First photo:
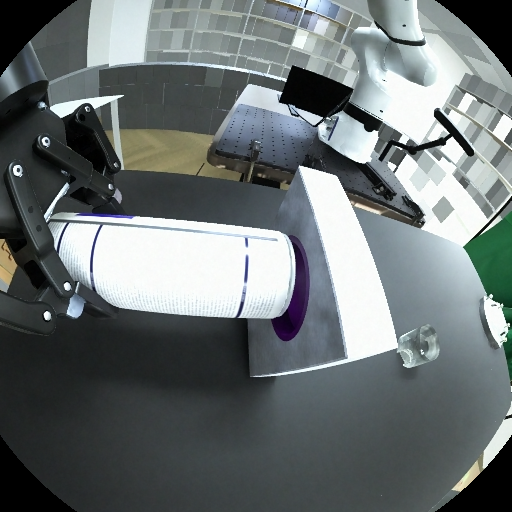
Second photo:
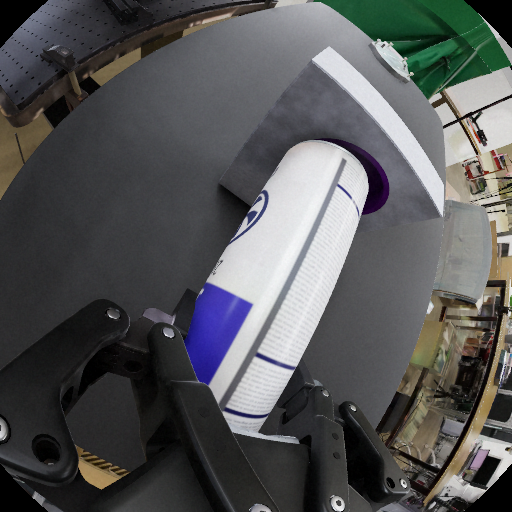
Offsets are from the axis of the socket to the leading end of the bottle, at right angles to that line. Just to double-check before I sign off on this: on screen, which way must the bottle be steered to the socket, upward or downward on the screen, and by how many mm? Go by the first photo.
Downward, 9 mm
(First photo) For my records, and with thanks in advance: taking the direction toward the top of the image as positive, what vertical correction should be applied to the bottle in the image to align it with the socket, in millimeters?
-9 mm
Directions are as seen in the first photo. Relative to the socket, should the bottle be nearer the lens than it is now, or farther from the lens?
Nearer
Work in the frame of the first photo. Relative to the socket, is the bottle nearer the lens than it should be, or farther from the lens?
Farther
